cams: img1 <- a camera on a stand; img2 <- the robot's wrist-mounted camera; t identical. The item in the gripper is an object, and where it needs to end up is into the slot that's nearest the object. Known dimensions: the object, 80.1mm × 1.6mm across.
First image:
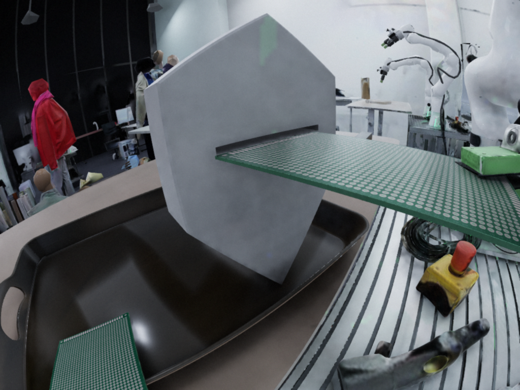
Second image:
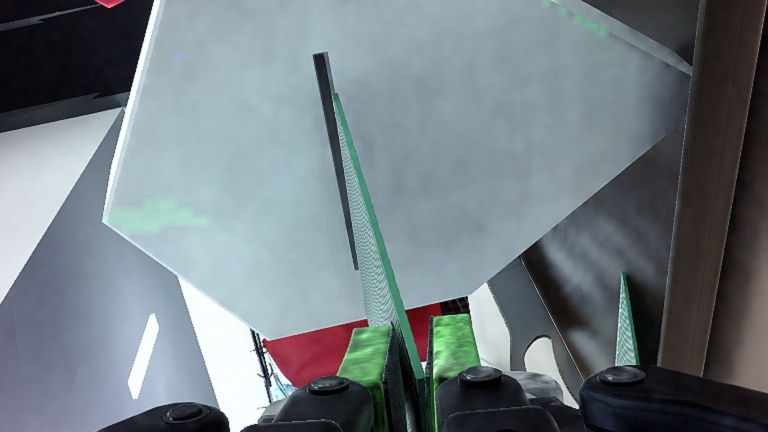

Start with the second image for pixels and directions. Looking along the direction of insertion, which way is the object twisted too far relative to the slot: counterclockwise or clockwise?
clockwise
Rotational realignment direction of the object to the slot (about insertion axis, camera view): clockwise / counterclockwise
counterclockwise
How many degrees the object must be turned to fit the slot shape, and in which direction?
2° counterclockwise
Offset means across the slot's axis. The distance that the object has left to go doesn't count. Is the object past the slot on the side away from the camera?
Yes
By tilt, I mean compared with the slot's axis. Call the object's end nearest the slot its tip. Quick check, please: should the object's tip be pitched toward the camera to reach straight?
Yes
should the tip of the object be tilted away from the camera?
no
